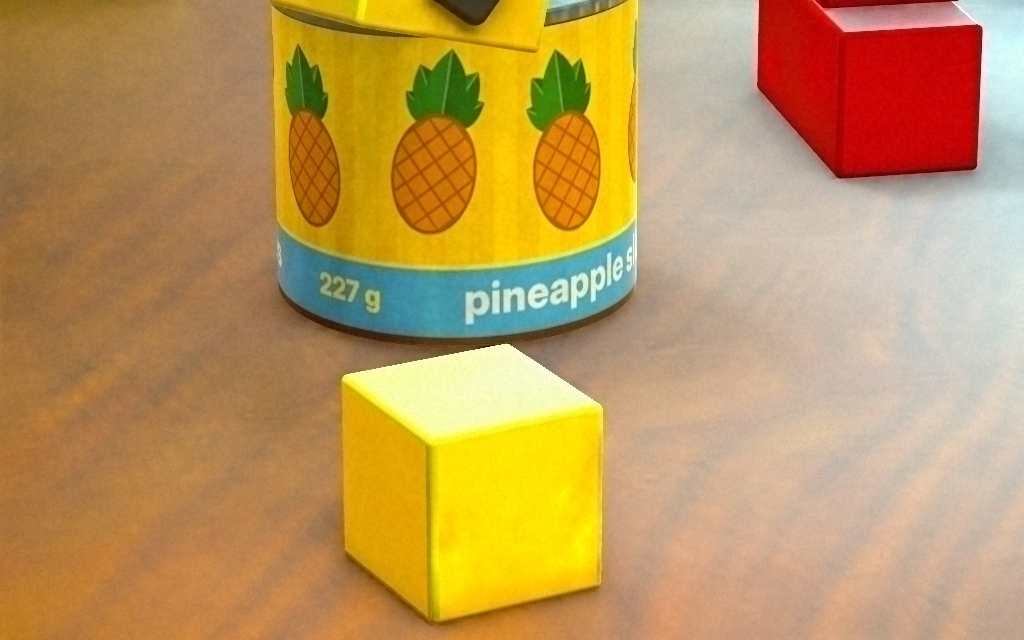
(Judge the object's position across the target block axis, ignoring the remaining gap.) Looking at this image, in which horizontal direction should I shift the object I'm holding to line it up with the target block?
To the right.

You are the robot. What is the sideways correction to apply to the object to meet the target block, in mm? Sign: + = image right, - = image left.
+9.6 mm

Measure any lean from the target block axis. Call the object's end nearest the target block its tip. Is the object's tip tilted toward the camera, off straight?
Yes.

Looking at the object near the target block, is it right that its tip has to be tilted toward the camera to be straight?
No

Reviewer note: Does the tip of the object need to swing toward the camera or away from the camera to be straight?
The tip needs to swing 14° away from the camera.

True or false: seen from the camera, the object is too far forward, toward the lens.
False

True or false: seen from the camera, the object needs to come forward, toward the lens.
True

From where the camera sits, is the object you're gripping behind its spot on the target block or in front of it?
Behind

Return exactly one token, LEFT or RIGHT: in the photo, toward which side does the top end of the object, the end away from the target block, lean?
RIGHT

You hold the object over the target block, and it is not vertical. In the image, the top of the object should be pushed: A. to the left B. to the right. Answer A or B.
A

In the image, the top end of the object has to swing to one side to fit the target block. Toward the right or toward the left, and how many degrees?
Toward the left, 10°
